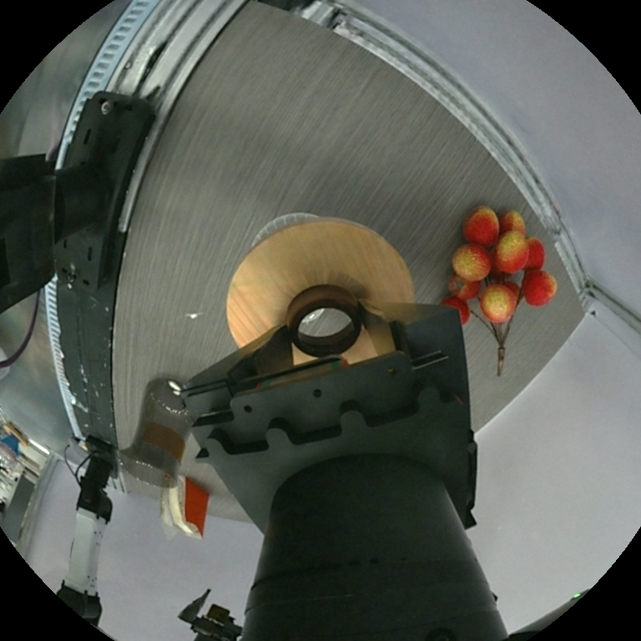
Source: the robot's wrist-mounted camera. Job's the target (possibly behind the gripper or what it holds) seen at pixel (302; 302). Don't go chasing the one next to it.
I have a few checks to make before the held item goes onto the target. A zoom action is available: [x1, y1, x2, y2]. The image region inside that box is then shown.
[160, 160, 410, 410]
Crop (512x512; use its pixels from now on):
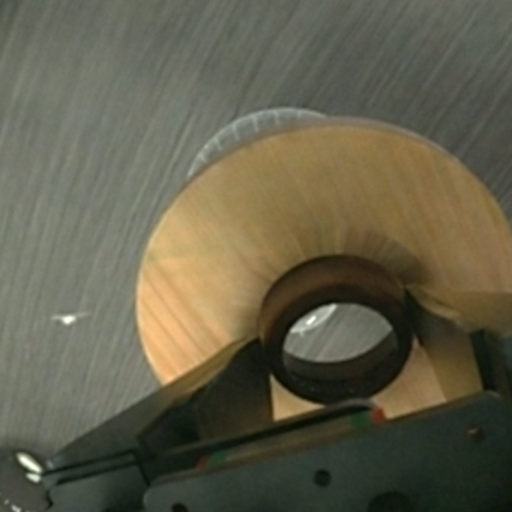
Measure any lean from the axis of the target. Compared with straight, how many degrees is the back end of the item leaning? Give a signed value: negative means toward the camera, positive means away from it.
+1.6°
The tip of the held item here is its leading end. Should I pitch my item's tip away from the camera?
Yes.
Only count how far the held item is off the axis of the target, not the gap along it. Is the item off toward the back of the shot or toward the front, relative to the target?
Toward the back
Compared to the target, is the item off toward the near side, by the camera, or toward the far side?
Toward the far side, 2 mm.
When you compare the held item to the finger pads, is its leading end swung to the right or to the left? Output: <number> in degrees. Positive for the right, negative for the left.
-0.2
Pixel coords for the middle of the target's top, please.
(291, 291)
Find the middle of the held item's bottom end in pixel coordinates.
(330, 302)
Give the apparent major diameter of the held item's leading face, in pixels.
365 px
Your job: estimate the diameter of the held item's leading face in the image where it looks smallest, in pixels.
317 px
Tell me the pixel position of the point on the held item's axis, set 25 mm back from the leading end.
(339, 348)
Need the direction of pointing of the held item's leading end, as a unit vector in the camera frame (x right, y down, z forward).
[-0.10, -0.56, 0.82]
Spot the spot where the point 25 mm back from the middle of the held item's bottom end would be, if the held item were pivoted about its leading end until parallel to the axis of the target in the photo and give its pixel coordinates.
(339, 346)
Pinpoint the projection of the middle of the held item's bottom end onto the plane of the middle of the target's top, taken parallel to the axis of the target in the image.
(327, 290)
